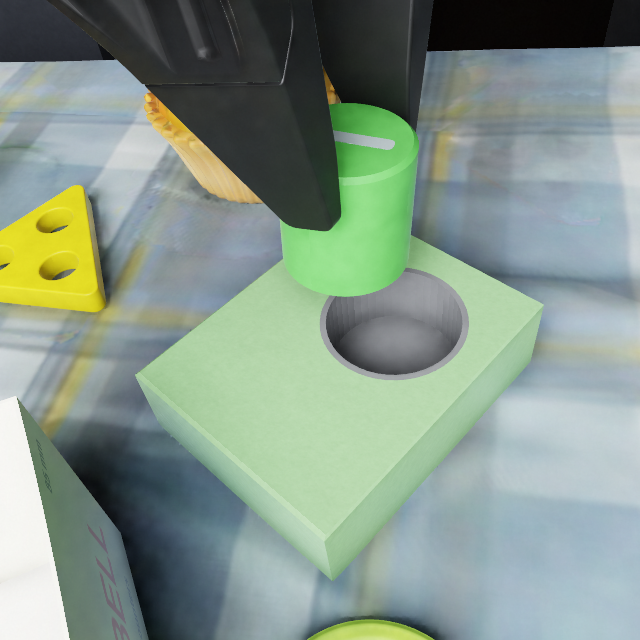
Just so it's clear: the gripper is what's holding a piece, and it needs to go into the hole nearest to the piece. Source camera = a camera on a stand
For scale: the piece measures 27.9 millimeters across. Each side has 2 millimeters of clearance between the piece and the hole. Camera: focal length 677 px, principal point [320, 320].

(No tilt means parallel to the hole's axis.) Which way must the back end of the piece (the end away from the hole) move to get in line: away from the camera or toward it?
Toward it
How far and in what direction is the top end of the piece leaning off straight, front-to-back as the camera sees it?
3° away from the camera
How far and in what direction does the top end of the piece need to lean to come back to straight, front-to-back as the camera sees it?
3° toward the camera
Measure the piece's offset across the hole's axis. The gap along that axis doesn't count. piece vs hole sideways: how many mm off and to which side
10.2 mm, left
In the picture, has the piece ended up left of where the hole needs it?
Yes
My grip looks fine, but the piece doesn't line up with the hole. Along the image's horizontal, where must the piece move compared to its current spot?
To the right of it.
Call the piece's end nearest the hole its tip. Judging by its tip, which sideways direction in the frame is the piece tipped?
Left
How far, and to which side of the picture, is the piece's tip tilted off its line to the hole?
4° to the left
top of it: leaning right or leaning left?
right
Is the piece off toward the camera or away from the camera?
away from the camera
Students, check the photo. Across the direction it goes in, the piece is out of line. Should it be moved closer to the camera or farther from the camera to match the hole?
Closer
